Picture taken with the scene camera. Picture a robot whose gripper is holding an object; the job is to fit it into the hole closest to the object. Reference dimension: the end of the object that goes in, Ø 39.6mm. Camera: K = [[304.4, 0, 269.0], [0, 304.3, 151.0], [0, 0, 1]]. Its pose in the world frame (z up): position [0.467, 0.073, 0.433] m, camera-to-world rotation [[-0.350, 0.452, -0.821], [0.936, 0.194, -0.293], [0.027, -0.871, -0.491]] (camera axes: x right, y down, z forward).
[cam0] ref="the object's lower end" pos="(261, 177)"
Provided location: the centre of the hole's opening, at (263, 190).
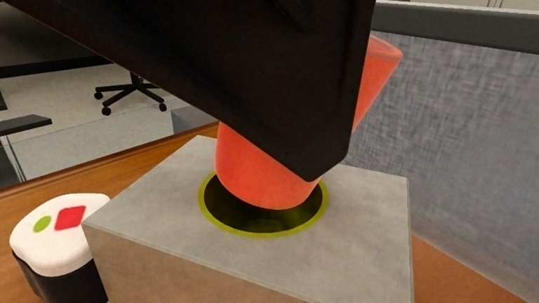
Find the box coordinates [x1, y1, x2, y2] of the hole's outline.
[203, 159, 322, 233]
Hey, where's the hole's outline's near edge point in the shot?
(262, 233)
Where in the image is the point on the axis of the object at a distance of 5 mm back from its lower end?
(265, 166)
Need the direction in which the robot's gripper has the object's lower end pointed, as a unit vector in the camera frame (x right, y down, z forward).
[-0.30, 0.81, 0.50]
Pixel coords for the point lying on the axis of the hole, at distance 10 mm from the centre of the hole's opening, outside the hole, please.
(263, 165)
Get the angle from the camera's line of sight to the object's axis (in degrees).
55°
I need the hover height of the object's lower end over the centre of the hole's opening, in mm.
4 mm
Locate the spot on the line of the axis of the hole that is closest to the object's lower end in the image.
(263, 180)
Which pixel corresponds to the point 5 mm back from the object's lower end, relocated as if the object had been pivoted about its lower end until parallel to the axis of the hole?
(261, 165)
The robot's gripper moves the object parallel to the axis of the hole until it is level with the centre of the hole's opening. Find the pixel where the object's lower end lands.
(261, 187)
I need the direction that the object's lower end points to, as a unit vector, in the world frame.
[0.06, -0.27, -0.96]
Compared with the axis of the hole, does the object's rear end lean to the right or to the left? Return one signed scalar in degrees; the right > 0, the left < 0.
16
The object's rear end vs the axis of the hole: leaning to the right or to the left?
Right
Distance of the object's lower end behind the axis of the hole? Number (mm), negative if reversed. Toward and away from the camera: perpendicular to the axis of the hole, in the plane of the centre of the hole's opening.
2
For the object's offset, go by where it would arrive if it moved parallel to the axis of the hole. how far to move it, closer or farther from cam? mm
closer, 2 mm
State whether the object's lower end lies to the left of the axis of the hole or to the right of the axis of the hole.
Left
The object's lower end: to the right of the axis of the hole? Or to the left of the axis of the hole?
Left
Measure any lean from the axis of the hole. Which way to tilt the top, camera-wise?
Away from the camera.
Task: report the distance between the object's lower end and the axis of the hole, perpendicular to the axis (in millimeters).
2 mm
